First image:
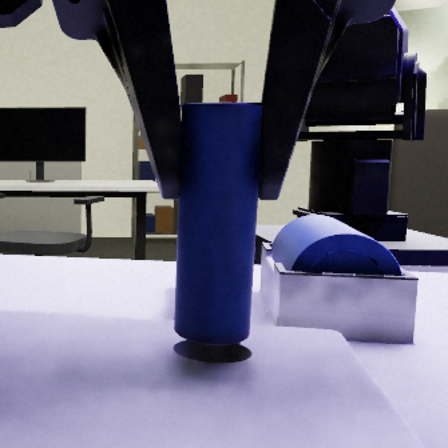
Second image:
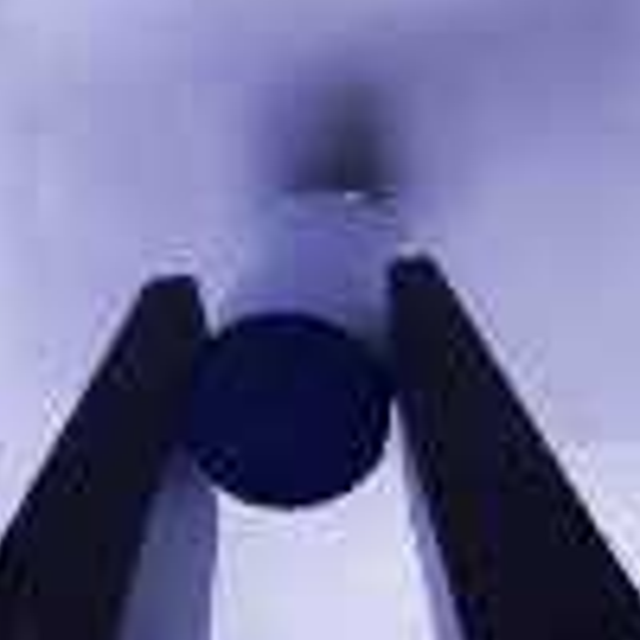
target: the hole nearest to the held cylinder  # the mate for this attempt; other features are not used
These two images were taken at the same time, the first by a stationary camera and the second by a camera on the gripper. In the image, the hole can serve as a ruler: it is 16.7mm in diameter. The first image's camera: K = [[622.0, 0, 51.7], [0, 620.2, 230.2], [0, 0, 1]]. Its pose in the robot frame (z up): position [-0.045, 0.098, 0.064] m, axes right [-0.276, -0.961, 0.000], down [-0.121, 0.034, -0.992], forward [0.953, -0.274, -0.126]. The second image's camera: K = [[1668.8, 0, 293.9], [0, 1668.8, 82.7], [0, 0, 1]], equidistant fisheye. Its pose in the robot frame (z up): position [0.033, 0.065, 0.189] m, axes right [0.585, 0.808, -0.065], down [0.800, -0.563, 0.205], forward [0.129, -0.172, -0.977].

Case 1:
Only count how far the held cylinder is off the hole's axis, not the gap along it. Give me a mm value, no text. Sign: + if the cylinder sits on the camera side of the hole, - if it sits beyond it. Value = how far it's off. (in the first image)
1.5
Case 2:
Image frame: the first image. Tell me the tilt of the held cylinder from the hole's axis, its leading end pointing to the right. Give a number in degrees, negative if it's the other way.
-1
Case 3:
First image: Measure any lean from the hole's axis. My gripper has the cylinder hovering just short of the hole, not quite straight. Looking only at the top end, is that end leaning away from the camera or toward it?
Toward the camera.
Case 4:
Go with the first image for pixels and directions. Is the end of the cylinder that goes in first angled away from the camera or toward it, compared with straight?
away
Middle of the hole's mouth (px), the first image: [211, 349]
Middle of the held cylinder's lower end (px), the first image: [211, 332]
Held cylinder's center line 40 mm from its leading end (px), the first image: [219, 149]
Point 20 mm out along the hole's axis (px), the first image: [214, 261]
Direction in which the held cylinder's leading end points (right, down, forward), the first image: [0.01, 0.98, 0.21]
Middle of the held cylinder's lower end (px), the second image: [328, 265]
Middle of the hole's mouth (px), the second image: [328, 265]
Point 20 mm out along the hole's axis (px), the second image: [319, 330]
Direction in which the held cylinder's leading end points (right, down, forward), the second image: [0.08, -0.12, 0.99]
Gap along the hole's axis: 4.4 mm
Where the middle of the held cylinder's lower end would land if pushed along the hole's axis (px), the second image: [330, 252]
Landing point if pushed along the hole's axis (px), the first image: [210, 351]
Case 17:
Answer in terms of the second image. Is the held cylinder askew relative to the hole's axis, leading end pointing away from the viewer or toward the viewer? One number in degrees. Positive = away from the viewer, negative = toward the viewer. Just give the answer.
5
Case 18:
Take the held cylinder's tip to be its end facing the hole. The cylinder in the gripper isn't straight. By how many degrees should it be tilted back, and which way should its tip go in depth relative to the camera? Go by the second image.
5°, tip toward the camera
